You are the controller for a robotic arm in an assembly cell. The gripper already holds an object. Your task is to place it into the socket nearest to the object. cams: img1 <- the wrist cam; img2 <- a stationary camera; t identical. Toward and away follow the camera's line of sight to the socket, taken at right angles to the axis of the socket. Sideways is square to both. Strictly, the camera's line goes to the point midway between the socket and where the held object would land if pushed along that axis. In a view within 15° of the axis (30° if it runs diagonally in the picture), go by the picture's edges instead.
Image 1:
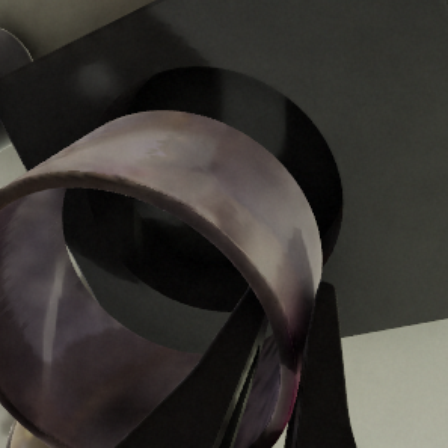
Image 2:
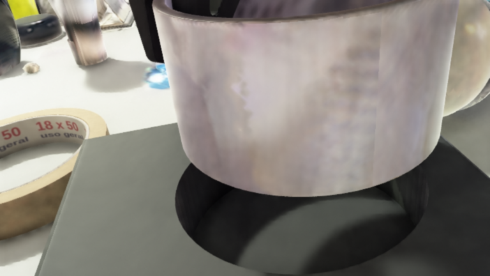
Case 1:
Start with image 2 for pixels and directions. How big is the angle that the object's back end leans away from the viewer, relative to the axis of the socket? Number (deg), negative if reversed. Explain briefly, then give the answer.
If it were straight, the object would be seen about 61° from end-on
It's seen about 62° from end-on
Its back end leans 62 - 61 = 1° away from the viewer, so its leading end points toward the viewer
So: +1
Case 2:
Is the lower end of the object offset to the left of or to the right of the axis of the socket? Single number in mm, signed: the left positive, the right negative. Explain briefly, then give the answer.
Leading end at x=304, y=119, socket at x=296, y=177
Gap along the axis ≈ 18.2 mm
Pushed straight in, it lands at x=307, y=166
Its miss has a component of 12.7 px to the right
Scale that way ≈ 2.99 px/mm
Offset = 12.7 / 2.99 = 4.2 mm
So: -4.2
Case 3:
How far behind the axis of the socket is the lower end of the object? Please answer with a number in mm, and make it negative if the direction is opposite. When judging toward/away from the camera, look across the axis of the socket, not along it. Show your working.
Image 2: leading end at x=304, y=119, socket at x=296, y=177
Image 1: leading end at x=178, y=246, socket at x=206, y=198
Let g be the gap along the axis, d the offset away from image 2's camera, and s the offset to the right in image 2
s ≈ 4.2 mm
In image 2 it looks 18.3 mm out along the axis: 0.8 g + 0.6 d - 0.01 s = 18.3
In image 1 it looks 1.1 mm across the axis (right is positive): 0.68 d - 0.73 s = 1.1
Solving: g = 18.3 mm, d = 6.1 mm
So: +6.1
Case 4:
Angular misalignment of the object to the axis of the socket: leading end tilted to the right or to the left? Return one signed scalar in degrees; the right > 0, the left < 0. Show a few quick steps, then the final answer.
Leading end at x=304, y=119
30 mm back along its center line: x=300, y=27
If it were straight, that would be at x=299, y=28
The difference has a component of 1.3 px to the right
At about 3.54 px/mm, that's 1.3 / 3.54 = 0.4 mm
Its back end leans asin(0.4 / 30) = 1° that way, so its leading end points to the left
So: -1
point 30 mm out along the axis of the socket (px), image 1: x=173, y=246
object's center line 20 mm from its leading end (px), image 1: x=151, y=285
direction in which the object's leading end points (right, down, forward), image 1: [0.29, -0.35, 0.89]
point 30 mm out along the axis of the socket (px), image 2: x=289, y=96
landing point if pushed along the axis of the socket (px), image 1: x=197, y=217
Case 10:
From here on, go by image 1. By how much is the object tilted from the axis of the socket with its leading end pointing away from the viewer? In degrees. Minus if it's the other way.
-1
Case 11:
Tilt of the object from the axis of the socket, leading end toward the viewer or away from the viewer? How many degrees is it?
1° toward
